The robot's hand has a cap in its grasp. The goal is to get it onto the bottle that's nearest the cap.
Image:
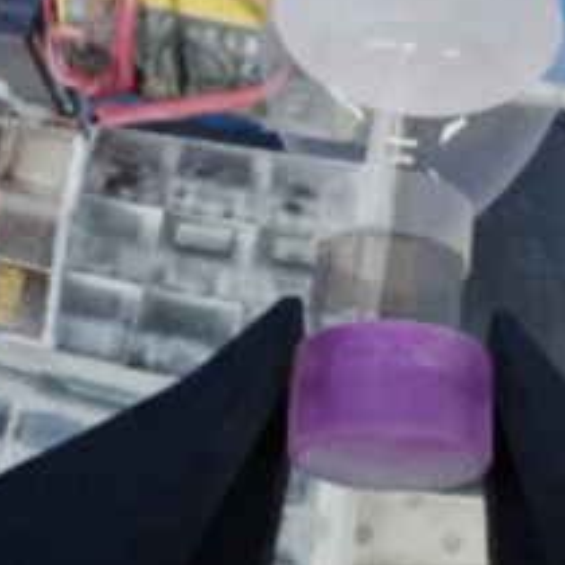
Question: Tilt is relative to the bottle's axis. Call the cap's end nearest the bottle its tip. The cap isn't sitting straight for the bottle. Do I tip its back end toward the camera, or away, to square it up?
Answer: Away
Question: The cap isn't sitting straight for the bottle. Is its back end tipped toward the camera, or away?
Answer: Toward
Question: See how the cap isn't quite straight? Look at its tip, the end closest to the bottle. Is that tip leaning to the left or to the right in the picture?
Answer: Left
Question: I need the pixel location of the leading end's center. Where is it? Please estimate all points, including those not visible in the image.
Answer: x=392, y=364
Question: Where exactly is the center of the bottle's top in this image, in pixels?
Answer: x=383, y=332
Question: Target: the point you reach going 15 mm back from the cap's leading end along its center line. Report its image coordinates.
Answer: x=389, y=456
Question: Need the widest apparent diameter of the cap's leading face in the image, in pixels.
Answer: 198 px
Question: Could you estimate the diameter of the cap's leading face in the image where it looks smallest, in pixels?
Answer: 83 px
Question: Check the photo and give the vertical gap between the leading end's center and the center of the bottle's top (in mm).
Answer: 5 mm
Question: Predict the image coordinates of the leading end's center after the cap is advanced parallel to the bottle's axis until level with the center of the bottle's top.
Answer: x=395, y=333
